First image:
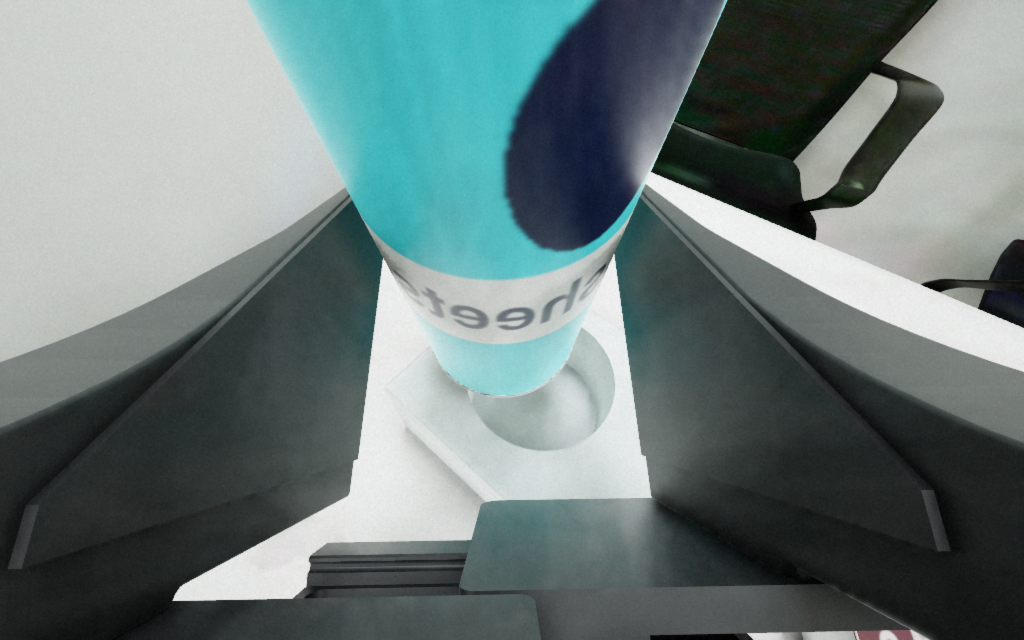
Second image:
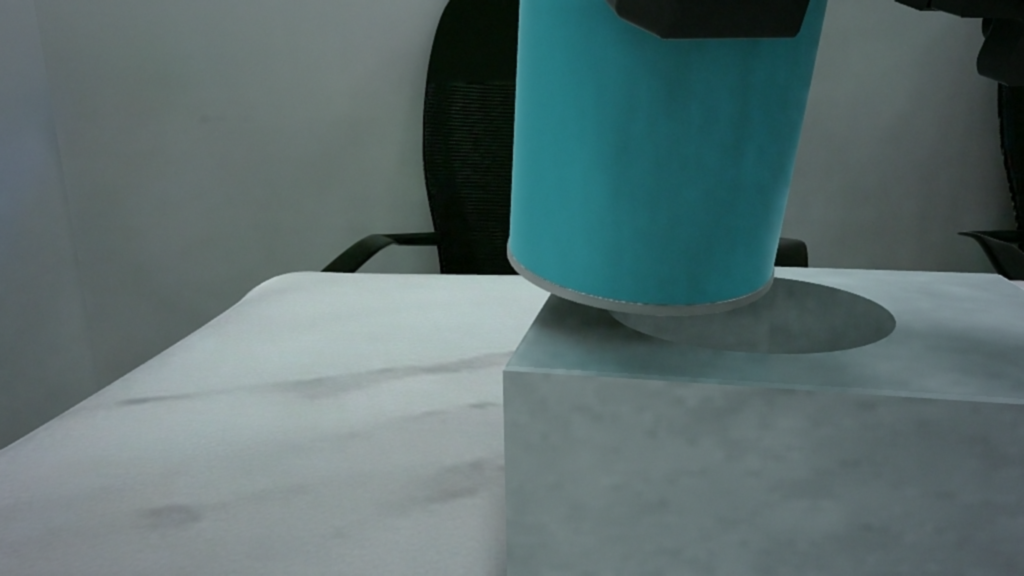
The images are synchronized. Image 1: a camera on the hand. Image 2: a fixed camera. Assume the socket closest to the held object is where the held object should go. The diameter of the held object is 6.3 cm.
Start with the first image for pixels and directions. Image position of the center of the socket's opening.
(540, 375)

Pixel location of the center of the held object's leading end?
(502, 325)

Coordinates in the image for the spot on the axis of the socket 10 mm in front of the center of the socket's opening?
(543, 365)

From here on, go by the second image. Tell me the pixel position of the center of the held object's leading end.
(637, 258)

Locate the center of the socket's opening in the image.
(743, 306)

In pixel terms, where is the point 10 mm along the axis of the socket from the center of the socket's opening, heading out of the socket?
(746, 265)

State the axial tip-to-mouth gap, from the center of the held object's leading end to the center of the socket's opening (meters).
0.0101 m

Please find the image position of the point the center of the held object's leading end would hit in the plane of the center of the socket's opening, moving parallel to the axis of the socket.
(635, 298)

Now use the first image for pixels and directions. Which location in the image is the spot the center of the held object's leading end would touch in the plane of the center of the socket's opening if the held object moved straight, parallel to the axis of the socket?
(502, 337)

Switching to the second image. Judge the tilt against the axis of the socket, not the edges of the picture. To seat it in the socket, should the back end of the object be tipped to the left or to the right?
left

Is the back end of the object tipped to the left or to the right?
right

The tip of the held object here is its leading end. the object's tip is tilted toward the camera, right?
no

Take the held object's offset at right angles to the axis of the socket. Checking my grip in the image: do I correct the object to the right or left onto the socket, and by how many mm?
Right, 25.1 mm

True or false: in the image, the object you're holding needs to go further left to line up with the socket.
False

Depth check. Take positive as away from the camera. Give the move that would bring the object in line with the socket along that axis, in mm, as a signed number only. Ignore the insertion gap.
-2.8

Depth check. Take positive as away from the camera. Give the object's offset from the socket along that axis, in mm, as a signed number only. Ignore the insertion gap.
+2.8

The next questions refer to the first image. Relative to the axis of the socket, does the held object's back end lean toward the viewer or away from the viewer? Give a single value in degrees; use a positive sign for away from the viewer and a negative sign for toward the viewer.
-10

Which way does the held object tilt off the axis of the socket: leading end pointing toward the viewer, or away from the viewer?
Away
